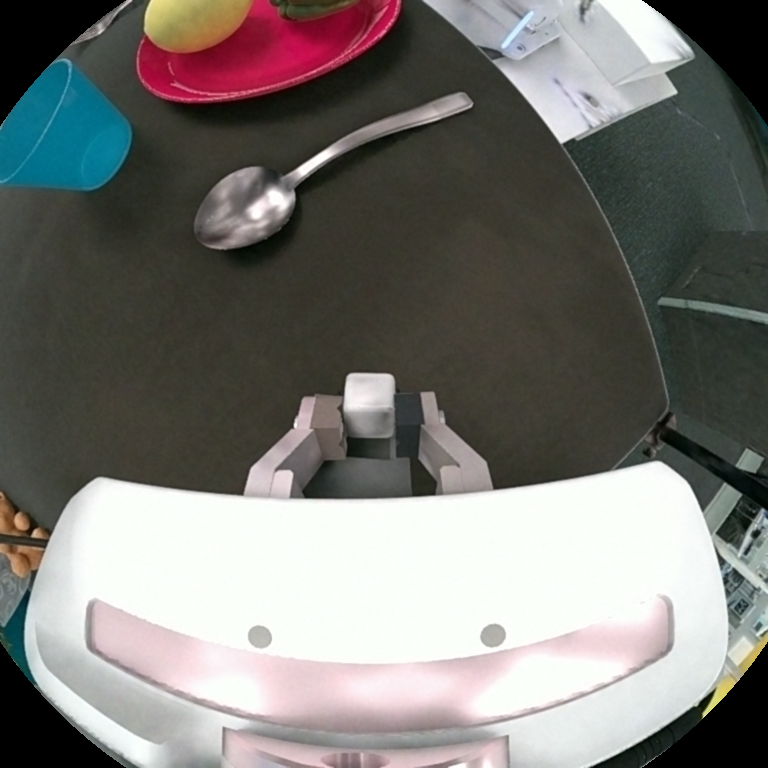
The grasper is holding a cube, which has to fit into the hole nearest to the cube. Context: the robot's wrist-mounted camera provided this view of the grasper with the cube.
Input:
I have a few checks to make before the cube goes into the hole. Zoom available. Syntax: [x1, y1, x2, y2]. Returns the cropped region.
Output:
[320, 340, 450, 470]
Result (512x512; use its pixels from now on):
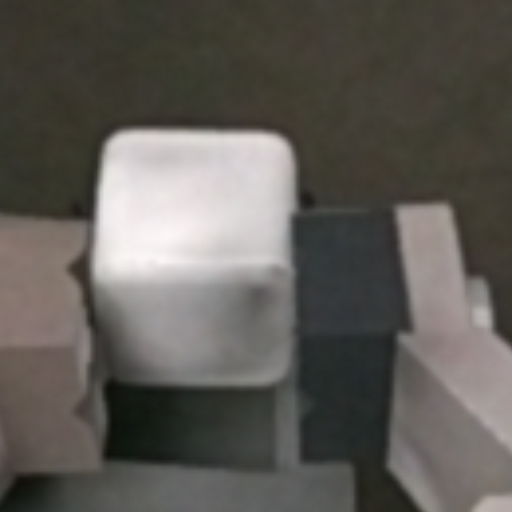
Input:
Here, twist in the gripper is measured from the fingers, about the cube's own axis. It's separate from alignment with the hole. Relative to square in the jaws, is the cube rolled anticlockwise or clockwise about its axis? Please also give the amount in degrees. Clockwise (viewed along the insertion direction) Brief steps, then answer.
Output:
Across its leading end, its midline runs from (109, 316) to (283, 319)
Square in the fingers, that would run from (109, 317) to (283, 319)
So it's rolled about 0°
So: 0 degrees
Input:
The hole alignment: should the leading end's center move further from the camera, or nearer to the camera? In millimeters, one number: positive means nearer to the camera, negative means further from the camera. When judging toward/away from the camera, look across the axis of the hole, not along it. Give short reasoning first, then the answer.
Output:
Leading end at (196, 318), hole at (186, 370)
Gap along the axis ≈ 7.3 mm
Pushed straight in, it lands at (186, 357)
Its miss has a component of 12.1 px further from the camera
Scale that way ≈ 7.7 px/mm
Offset = 12.1 / 7.7 = 1.6 mm
So: 1.6
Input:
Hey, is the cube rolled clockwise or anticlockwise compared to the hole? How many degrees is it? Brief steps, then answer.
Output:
Across its leading end, its midline runs from (109, 316) to (283, 319)
Matched to the hole, that would run from (109, 317) to (283, 319)
So it's rolled about 0°
So: 0 degrees
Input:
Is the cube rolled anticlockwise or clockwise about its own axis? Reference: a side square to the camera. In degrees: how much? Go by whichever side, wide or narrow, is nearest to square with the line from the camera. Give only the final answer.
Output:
Clockwise, 1 degree
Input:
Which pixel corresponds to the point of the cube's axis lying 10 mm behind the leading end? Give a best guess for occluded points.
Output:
(196, 254)
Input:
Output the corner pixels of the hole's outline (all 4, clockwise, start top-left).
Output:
(82, 271), (291, 292), (299, 475), (67, 456)
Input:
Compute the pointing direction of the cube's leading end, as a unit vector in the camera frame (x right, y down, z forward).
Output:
[-0.04, 0.71, 0.71]
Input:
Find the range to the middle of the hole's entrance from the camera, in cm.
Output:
13.4 cm
